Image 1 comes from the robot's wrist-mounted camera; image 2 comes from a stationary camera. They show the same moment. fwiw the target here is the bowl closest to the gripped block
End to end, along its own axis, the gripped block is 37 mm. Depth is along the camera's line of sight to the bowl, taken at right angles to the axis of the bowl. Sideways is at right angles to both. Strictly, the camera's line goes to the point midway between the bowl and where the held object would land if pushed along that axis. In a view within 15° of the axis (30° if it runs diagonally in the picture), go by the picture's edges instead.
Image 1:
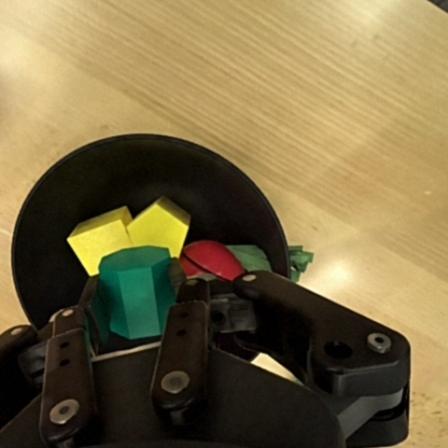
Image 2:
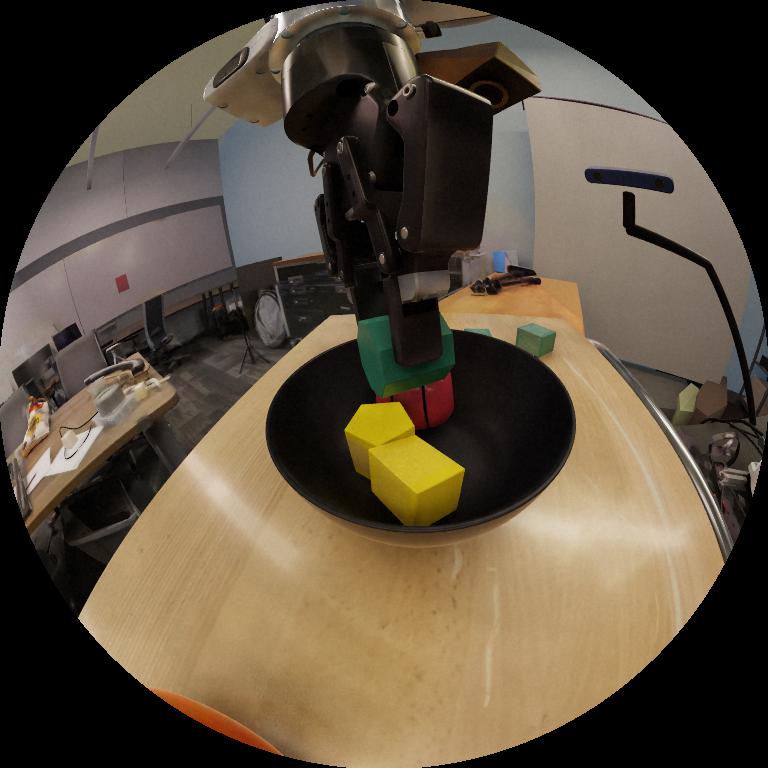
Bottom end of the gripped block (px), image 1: x=140, y=276
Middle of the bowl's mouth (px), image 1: x=144, y=284
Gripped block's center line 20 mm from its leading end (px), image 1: x=140, y=290
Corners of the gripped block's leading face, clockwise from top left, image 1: x=119, y=248, x=151, y=244, x=159, y=302, x=129, y=306
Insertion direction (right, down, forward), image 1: [0.12, -0.35, 0.93]
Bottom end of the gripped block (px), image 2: x=408, y=383
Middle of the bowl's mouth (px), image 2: x=419, y=386
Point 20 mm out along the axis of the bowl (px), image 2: x=418, y=353
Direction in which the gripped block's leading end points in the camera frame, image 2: [0.16, 0.91, 0.37]
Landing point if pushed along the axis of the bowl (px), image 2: x=408, y=390
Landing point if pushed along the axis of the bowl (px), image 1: x=141, y=273

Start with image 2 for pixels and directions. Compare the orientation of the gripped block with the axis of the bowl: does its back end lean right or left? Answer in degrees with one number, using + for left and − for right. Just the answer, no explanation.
4

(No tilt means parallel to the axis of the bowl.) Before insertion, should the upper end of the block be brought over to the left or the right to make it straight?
right

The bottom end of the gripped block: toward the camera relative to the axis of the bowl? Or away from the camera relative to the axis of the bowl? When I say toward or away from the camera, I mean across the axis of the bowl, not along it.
Toward

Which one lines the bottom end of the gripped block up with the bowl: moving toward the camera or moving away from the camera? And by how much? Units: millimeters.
3.8 mm away

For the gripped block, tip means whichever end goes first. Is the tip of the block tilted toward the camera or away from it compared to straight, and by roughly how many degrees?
Toward the camera, 10°
